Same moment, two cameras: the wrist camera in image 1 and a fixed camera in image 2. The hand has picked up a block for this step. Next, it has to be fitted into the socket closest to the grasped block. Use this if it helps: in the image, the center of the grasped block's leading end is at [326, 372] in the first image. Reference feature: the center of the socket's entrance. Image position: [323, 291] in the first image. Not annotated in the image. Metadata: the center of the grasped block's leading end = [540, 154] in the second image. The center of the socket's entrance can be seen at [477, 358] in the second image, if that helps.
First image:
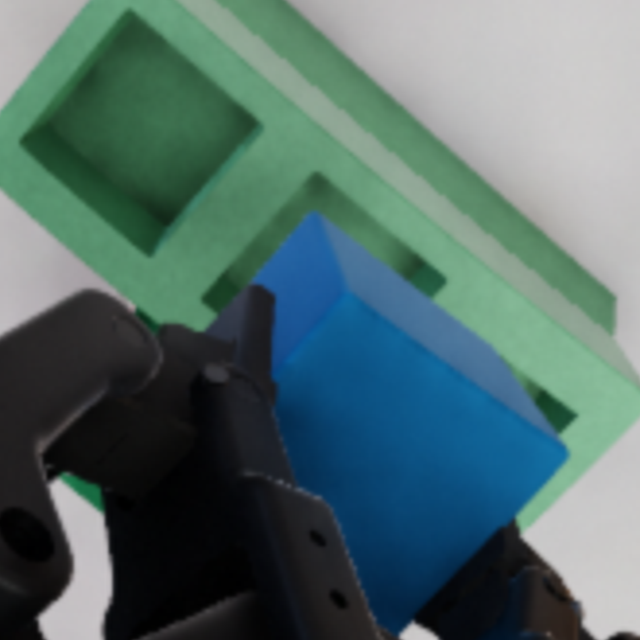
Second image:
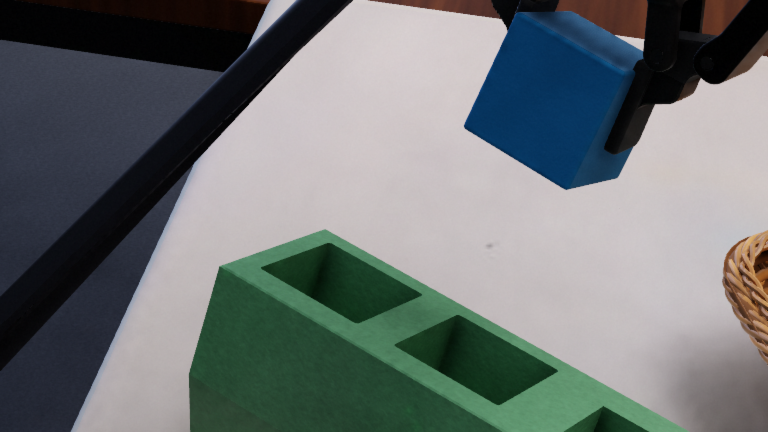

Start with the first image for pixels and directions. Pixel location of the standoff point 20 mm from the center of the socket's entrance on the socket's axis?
[322, 318]

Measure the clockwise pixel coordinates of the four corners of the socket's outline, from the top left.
[315, 169], [449, 280], [331, 403], [198, 299]

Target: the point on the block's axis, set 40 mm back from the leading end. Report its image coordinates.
[354, 467]

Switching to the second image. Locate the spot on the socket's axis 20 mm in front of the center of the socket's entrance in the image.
[492, 314]

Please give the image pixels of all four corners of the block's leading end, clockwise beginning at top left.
[461, 127], [517, 119], [618, 179], [566, 191]

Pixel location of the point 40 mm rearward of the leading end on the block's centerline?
[585, 62]

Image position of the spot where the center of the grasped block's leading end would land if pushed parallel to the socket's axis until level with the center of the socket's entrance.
[475, 341]

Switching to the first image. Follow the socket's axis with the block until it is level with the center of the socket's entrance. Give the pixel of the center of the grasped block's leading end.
[329, 243]

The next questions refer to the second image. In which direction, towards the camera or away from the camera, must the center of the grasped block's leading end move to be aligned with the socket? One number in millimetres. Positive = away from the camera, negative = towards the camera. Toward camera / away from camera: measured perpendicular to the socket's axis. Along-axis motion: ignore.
-14

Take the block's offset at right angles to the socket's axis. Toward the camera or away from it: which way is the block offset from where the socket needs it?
Away

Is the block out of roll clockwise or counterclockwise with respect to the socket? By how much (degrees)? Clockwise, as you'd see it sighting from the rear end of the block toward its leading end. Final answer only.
0 deg

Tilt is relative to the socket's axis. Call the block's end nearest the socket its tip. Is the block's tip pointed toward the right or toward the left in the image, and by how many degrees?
Toward the left, 6°

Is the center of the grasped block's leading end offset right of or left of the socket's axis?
Left

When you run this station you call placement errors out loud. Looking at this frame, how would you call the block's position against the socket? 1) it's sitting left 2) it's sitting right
1

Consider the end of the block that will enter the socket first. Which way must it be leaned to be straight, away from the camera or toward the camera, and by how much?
Away from the camera, 4°

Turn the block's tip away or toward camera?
away
